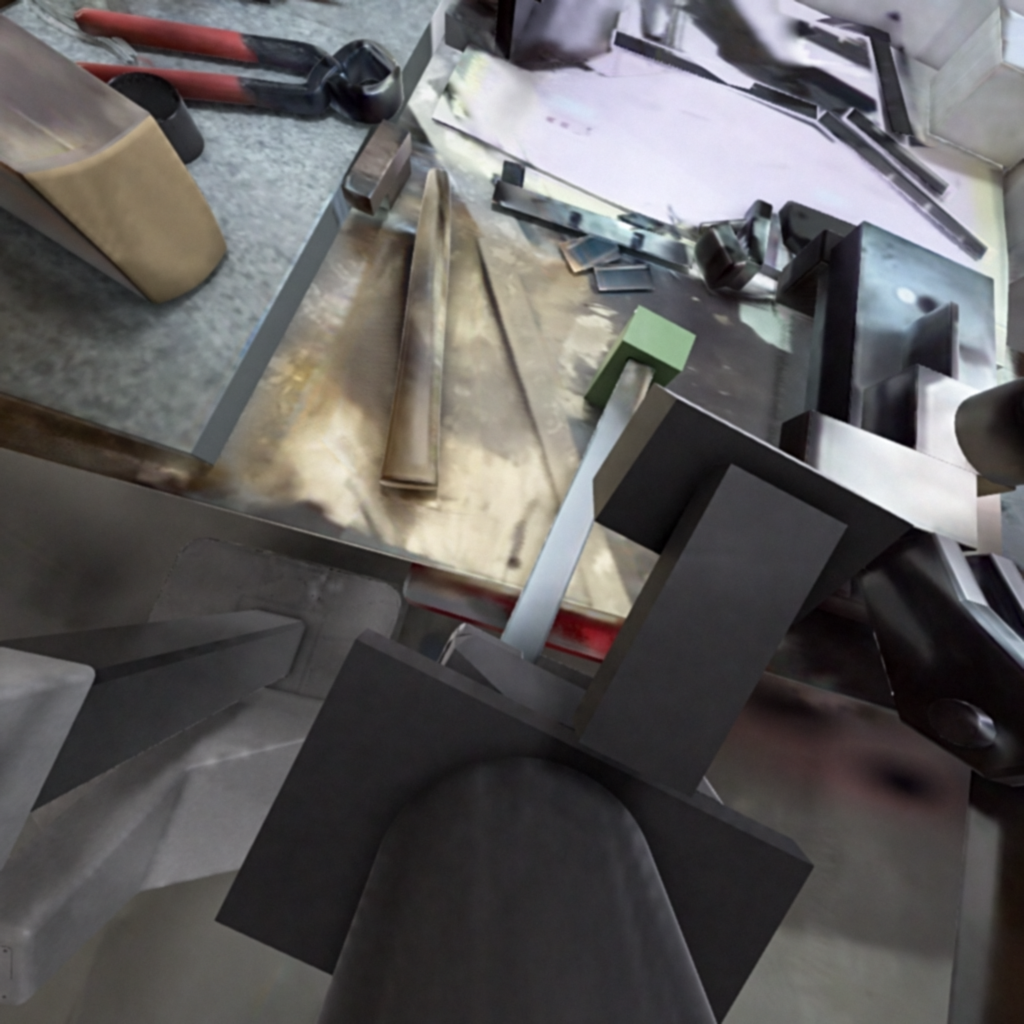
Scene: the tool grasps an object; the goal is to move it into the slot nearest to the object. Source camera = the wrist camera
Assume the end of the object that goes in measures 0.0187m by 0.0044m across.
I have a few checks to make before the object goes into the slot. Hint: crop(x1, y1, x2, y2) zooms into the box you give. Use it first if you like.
crop(590, 340, 710, 460)
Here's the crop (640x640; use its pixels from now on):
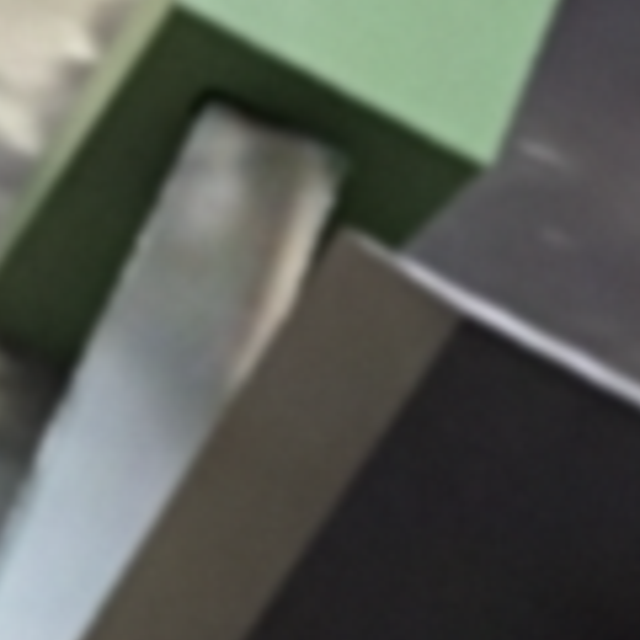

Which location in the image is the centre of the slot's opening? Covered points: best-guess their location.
(270, 137)

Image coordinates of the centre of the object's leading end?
(272, 139)

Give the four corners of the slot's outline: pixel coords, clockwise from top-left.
(208, 83), (356, 162), (331, 190), (186, 113)

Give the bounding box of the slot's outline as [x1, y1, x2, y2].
[186, 83, 356, 190]

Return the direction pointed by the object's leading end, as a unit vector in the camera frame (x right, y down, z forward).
[0.42, -0.84, 0.34]

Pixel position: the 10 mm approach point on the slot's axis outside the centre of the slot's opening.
(242, 202)

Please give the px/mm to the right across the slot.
8.4

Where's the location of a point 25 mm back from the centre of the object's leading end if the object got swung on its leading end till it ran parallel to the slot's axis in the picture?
(200, 304)

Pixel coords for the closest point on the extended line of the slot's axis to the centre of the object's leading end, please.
(266, 147)

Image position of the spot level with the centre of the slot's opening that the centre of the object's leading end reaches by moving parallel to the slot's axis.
(276, 129)

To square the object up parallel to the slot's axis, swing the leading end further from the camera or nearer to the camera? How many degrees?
6° nearer

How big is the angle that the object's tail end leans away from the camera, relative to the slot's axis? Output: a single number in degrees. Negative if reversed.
-6

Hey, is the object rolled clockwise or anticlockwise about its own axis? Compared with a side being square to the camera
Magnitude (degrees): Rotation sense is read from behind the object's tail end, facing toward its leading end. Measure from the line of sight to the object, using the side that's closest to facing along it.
6° clockwise

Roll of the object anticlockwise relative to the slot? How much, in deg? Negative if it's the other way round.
7

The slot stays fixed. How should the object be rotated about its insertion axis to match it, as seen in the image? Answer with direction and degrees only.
clockwise 7 degrees

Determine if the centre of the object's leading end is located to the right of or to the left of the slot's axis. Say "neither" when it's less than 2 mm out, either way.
neither

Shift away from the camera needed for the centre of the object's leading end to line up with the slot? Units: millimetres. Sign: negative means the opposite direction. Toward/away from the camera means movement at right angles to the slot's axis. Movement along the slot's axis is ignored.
1.7
